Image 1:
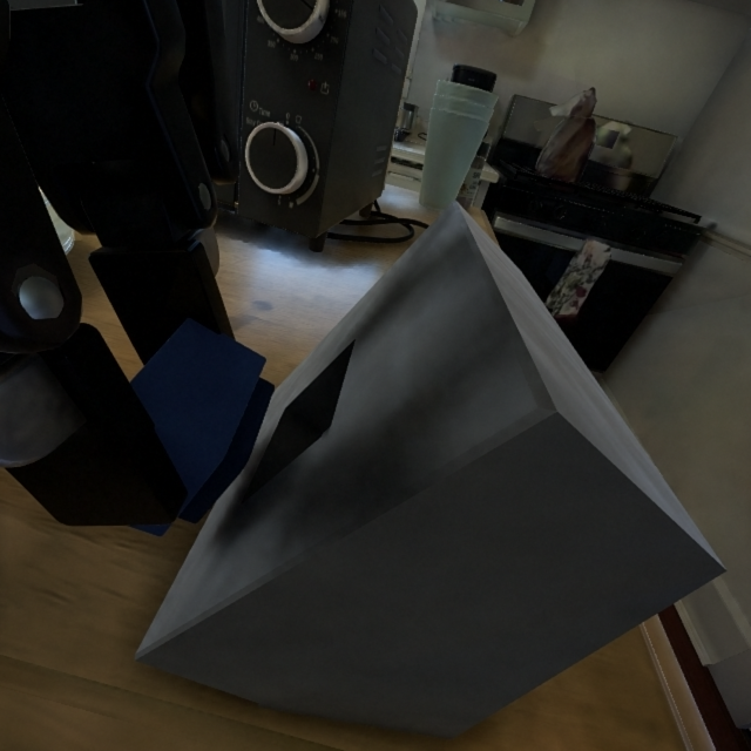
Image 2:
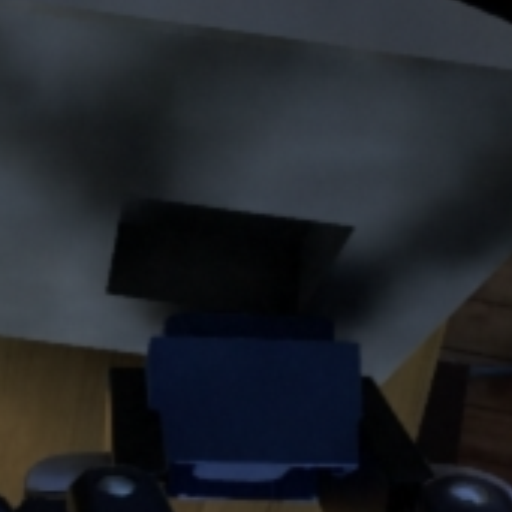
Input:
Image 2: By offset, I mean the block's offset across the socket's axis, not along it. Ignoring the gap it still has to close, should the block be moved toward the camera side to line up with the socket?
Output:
Yes
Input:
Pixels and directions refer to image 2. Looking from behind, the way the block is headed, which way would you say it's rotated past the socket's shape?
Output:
Counterclockwise.
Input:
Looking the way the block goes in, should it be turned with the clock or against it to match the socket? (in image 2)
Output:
With it
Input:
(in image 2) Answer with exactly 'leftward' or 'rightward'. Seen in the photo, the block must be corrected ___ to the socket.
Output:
leftward
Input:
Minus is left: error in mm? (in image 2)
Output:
4.2 mm
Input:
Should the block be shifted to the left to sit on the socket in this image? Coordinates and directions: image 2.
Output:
Yes
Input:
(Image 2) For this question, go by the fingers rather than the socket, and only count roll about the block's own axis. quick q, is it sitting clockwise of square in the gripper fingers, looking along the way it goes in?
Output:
no
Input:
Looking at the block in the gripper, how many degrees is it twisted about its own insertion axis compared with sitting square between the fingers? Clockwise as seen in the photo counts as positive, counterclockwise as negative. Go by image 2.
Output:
-2°
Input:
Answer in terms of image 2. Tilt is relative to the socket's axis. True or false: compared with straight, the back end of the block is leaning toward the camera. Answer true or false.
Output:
false
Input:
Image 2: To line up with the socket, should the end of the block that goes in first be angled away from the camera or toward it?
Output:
away
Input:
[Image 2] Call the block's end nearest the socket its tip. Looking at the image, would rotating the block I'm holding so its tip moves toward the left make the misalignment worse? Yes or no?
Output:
Yes
